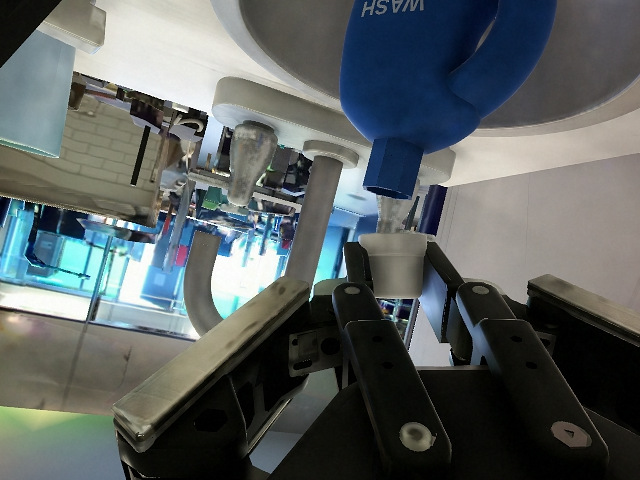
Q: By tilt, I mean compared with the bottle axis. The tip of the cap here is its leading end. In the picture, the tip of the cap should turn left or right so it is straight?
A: right
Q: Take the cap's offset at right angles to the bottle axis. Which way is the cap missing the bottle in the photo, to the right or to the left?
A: It's missing it to the right.
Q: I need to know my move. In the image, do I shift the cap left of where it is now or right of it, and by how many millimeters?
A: Left of it, 5.6 mm
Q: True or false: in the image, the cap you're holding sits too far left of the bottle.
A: False
